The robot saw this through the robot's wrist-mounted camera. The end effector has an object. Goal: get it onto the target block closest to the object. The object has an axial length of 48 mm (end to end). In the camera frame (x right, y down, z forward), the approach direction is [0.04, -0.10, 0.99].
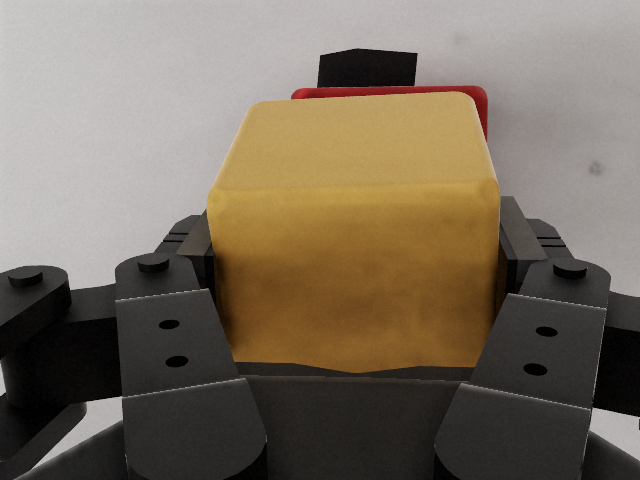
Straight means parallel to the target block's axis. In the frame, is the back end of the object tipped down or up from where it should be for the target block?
down
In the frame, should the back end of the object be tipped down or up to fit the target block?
up
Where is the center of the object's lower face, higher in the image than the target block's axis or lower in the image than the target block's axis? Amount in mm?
1.8 mm lower
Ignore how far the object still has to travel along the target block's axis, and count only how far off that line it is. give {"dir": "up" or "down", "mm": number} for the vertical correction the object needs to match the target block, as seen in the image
{"dir": "up", "mm": 1.8}
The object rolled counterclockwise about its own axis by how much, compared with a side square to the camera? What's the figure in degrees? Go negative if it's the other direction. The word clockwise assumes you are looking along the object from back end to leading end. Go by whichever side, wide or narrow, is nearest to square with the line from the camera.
6
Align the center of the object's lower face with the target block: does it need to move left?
no
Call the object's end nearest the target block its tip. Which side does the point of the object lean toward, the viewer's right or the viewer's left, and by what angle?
The viewer's right, 2°
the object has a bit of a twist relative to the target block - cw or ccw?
ccw
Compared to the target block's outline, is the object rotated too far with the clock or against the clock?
against
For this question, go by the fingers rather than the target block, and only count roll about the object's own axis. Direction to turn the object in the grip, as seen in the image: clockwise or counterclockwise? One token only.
clockwise
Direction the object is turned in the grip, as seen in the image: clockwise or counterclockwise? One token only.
counterclockwise
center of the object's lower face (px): [364, 194]
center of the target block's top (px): [389, 184]
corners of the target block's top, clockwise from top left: [290, 88], [488, 85], [486, 279], [293, 280]
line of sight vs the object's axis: 26 degrees
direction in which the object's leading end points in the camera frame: [0.08, -0.49, 0.87]
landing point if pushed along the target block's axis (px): [363, 191]
